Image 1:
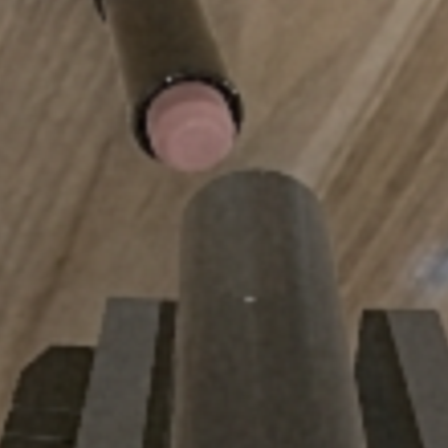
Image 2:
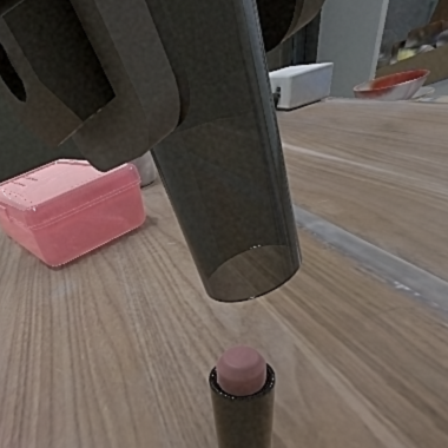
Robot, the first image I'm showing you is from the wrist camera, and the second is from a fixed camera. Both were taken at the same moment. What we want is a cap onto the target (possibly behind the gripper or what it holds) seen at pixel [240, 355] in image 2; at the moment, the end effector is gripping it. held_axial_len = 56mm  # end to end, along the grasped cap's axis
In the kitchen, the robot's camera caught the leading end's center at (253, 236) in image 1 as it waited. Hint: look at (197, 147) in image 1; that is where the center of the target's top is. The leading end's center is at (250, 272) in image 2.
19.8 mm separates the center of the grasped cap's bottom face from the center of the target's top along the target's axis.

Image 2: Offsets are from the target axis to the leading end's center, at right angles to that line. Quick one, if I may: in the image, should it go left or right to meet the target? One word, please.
left
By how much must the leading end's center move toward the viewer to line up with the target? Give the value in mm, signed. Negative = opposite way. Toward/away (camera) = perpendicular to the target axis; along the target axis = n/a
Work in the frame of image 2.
2.4
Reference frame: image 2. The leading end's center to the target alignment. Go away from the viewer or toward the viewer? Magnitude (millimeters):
2.4 mm toward
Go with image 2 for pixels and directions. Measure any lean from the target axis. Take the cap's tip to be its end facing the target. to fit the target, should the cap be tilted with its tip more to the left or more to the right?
left
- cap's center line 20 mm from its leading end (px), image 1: (259, 330)
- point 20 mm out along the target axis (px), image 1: (226, 238)
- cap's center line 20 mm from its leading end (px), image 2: (220, 168)
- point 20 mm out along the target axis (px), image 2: (236, 279)
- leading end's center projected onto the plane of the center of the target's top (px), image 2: (251, 348)
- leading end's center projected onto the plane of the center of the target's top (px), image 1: (222, 146)
